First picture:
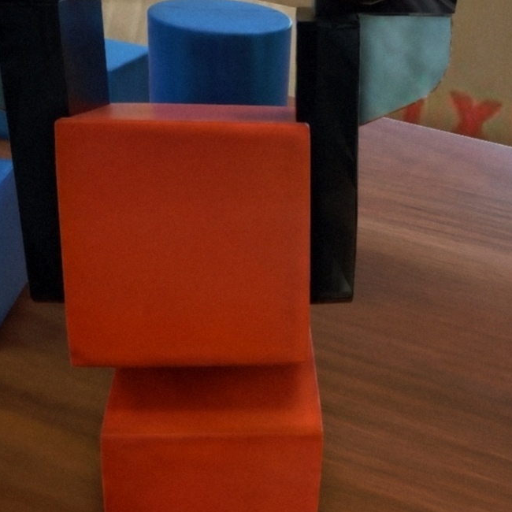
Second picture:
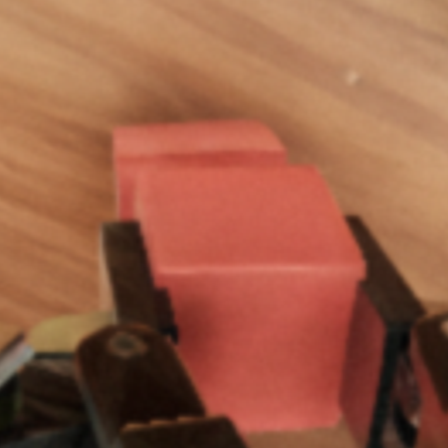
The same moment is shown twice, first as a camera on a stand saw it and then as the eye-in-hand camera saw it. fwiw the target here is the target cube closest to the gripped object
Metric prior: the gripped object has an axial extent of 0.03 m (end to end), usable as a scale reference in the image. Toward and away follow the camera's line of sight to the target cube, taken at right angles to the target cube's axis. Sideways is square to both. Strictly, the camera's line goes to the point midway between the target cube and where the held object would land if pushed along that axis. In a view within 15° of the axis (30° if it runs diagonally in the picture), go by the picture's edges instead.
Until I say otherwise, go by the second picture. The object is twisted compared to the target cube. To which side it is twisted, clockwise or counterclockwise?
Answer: Clockwise
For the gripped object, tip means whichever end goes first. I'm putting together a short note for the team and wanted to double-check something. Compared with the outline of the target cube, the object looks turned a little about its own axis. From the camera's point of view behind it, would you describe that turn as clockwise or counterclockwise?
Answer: Clockwise
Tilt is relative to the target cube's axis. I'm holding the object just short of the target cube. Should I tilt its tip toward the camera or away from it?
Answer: Away from the camera.
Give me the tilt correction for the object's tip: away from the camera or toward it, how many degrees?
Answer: Away from the camera, 15°
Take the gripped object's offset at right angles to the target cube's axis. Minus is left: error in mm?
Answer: 2.0 mm
